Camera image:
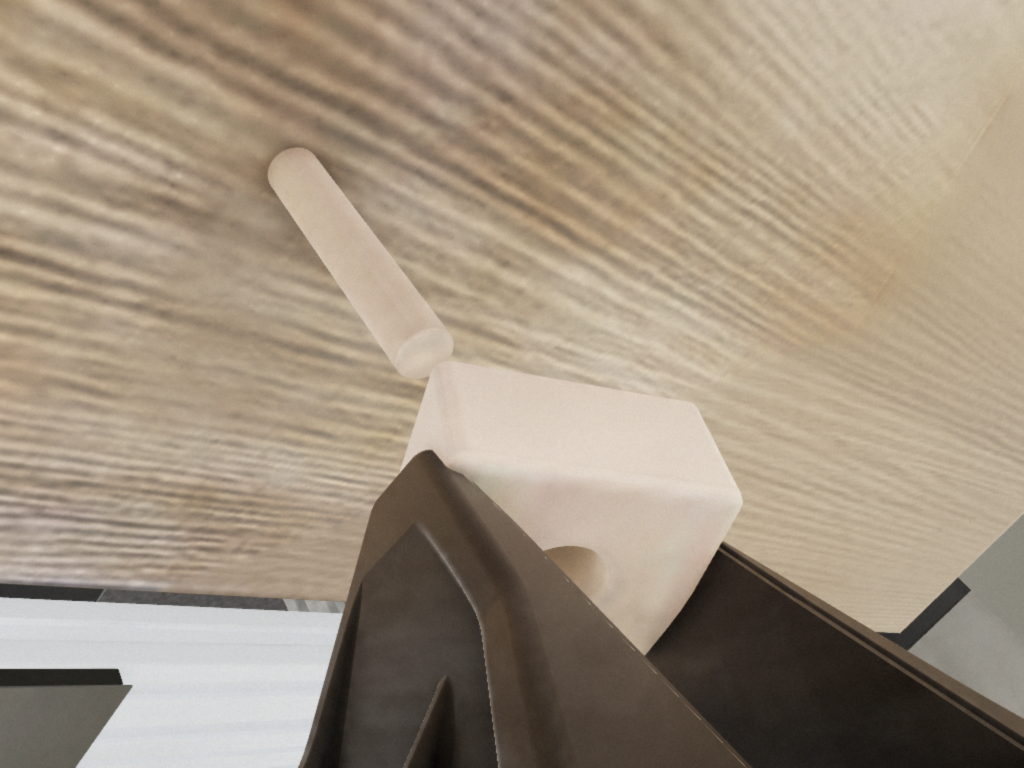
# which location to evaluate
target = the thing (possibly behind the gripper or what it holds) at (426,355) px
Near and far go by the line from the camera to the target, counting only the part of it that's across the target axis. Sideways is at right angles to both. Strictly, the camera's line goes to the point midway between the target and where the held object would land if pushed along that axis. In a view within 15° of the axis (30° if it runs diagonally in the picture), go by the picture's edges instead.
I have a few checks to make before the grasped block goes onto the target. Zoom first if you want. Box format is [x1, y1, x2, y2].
[320, 230, 840, 750]
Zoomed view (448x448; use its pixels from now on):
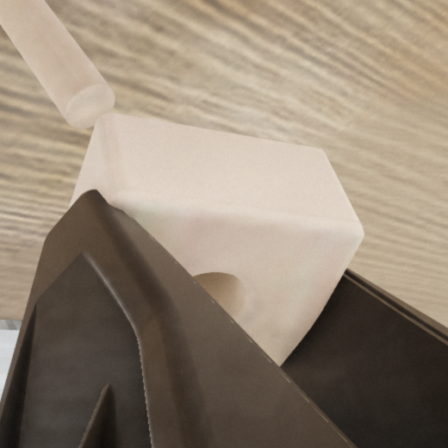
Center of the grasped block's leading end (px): [181, 218]
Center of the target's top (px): [91, 108]
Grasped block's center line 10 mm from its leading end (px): [196, 273]
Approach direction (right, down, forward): [-0.49, -0.63, 0.61]
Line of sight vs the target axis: 49 degrees
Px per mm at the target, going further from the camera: 4.3
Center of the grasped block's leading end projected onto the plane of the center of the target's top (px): [80, 78]
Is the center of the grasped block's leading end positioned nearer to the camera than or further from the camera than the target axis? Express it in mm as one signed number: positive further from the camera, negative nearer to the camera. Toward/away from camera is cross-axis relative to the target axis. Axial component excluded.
-6.8
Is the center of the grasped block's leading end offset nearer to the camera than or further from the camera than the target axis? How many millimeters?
Nearer, 6.8 mm
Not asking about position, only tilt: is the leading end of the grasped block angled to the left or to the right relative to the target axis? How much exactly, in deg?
Right, 14 degrees
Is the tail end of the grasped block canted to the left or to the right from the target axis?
Left
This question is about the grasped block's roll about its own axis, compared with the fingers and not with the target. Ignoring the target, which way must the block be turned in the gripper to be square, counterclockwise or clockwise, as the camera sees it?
It must be turned clockwise in the gripper.
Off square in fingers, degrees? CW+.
-10°
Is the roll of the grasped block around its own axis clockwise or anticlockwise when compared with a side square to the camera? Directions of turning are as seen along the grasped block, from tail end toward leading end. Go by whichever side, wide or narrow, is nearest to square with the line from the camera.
Clockwise
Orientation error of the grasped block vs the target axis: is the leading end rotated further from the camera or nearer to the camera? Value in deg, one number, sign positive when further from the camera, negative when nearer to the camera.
17
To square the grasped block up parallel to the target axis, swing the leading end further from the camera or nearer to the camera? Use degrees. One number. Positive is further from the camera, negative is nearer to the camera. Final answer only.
-17
